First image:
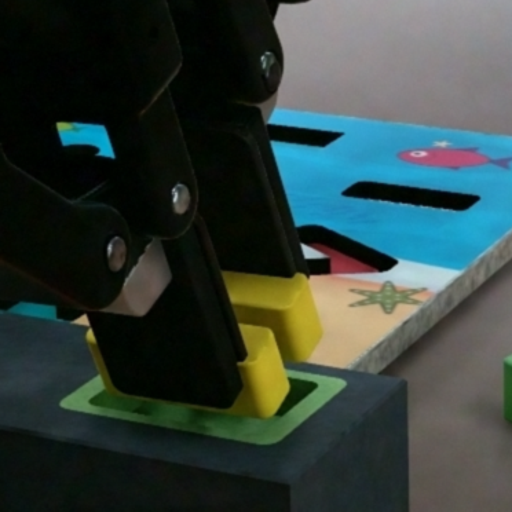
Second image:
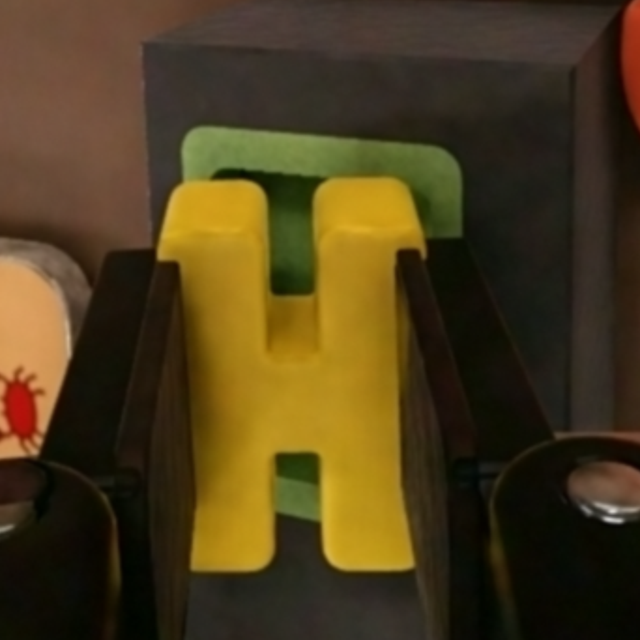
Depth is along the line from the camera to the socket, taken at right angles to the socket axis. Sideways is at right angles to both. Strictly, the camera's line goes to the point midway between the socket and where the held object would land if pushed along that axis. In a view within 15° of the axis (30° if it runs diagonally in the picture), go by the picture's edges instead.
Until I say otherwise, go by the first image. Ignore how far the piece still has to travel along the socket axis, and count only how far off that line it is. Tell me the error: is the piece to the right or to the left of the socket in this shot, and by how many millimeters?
To the right, 2 millimeters
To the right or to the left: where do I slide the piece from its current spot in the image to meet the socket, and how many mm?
To the left, 2 mm
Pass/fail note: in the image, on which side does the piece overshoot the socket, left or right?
Right
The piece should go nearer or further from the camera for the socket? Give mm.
Further, 1 mm.
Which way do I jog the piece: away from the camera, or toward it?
away
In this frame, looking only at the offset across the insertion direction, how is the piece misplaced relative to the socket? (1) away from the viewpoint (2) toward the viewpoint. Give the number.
2
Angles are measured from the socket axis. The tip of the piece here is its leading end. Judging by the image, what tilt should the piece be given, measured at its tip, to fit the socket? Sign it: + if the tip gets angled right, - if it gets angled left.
-12.4°
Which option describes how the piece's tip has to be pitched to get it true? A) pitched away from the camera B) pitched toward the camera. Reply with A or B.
B
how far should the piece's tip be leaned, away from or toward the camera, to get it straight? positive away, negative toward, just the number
-18.9°
